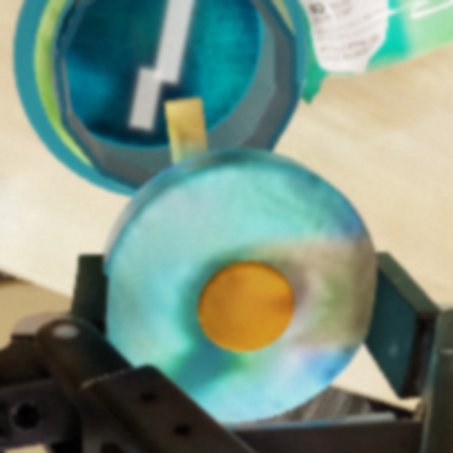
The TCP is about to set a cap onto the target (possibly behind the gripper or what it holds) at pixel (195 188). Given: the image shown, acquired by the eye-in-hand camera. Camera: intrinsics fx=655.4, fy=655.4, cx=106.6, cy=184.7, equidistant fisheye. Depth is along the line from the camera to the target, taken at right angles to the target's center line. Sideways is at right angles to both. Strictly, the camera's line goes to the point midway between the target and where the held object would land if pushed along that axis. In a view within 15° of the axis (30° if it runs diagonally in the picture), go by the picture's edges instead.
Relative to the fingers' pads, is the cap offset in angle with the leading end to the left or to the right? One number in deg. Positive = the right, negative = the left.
-0.4
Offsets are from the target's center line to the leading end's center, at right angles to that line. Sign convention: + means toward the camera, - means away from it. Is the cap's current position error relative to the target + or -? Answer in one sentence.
The error is -.
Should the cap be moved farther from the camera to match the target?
No
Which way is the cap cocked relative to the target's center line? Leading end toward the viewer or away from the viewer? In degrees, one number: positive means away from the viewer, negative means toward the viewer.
7.4
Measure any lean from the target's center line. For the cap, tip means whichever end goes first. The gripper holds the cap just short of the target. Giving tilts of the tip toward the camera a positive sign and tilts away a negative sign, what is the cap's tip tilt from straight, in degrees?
-7.4°
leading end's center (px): (233,279)
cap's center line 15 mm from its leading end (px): (244,301)
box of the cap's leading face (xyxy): [99, 147, 359, 395]
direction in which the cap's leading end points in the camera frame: [0.01, -0.21, 0.98]
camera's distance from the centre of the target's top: 16.5 cm
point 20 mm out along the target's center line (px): (209,218)
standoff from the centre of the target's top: 6 mm
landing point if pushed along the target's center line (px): (228,268)
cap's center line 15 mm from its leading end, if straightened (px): (245,309)
